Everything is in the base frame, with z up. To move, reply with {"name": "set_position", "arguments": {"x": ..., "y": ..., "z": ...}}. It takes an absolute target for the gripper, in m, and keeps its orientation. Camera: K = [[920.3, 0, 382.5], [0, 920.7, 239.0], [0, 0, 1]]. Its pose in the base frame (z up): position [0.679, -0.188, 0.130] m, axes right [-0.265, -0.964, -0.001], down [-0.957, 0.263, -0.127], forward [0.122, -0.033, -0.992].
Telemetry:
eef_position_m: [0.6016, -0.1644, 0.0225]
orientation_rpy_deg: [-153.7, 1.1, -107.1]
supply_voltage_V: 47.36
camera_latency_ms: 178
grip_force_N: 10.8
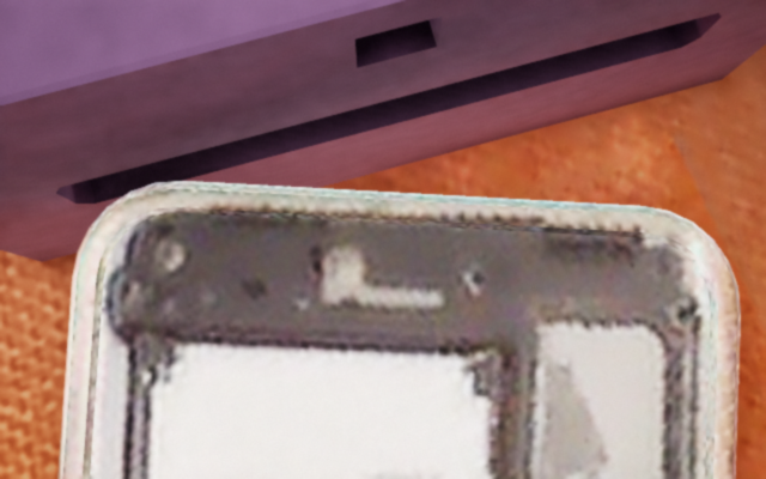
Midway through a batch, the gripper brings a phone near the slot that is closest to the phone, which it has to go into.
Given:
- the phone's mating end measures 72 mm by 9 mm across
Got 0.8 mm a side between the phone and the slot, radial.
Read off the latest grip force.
10.8 N
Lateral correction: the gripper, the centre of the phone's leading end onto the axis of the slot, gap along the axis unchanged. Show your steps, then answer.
Now at [0.6016, -0.1644, 0.0225]
Move by [0.0000, -0.0004, 0.0021]
x: 0.6016 + 0.0000 = 0.6016
y: -0.1644 - 0.0004 = -0.1648
z: 0.0225 + 0.0021 = 0.0246
Answer: {"name": "set_position", "arguments": {"x": 0.6016, "y": -0.1648, "z": 0.0246}}
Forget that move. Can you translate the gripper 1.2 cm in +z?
{"name": "set_position", "arguments": {"x": 0.6016, "y": -0.1644, "z": 0.0345}}
